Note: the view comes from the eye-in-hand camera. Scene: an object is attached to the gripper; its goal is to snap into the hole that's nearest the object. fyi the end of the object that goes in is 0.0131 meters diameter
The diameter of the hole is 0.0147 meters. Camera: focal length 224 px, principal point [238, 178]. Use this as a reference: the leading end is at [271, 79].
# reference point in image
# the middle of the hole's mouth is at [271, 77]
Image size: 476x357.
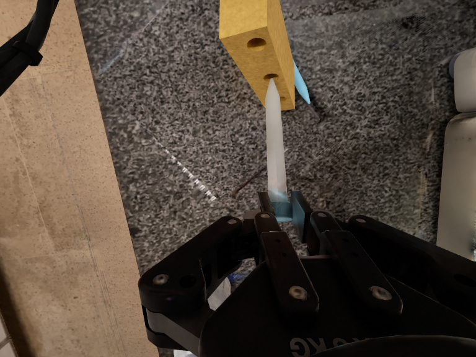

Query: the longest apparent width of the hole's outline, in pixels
16 px

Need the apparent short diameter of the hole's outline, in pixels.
8 px

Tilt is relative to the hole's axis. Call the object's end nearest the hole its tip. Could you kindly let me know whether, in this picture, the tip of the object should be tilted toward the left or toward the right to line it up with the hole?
The tip should be tilted toward the right.

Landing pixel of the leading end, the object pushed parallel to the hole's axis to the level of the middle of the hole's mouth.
[271, 77]

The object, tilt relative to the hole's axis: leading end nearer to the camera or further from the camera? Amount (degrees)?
Further, 15.2°

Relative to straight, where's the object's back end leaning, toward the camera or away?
It's leaning toward the camera.

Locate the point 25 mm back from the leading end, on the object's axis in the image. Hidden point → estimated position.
[272, 100]

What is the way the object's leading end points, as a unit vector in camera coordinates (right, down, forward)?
[0.01, -0.94, 0.35]
